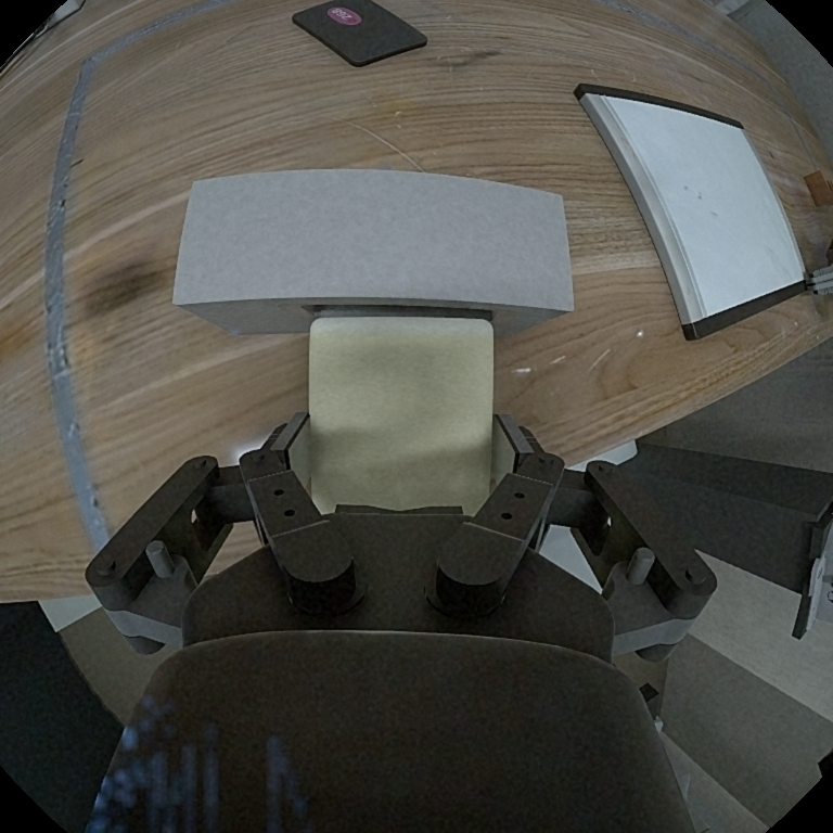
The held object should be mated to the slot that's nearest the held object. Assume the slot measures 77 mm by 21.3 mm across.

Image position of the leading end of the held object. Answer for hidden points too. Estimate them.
x=405, y=319
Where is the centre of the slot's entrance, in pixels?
x=403, y=312
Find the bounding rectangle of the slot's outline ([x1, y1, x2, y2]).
[300, 304, 497, 321]
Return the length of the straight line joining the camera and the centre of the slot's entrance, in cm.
14.6 cm
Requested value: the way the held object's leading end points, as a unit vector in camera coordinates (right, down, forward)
[0.01, -1.00, -0.06]
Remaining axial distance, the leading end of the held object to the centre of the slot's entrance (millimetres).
1 mm
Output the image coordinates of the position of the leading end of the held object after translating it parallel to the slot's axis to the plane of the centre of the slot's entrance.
x=405, y=316
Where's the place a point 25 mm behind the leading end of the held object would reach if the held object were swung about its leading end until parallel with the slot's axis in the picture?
x=405, y=380
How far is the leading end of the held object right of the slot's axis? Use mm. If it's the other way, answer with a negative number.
1
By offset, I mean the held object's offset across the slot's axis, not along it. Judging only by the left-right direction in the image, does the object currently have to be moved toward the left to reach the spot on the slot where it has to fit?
Yes
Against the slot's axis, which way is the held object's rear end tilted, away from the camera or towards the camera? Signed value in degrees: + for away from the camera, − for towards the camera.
1
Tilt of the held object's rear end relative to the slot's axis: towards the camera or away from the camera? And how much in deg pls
1 degree away
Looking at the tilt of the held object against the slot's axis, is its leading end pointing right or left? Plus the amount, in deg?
1 degree right
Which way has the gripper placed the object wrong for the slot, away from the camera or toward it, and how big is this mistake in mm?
Away from the camera, 8 mm.
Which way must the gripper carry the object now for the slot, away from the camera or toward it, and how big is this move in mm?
Toward the camera, 8 mm.
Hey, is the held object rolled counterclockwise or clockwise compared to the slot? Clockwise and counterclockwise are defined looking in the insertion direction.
Counterclockwise
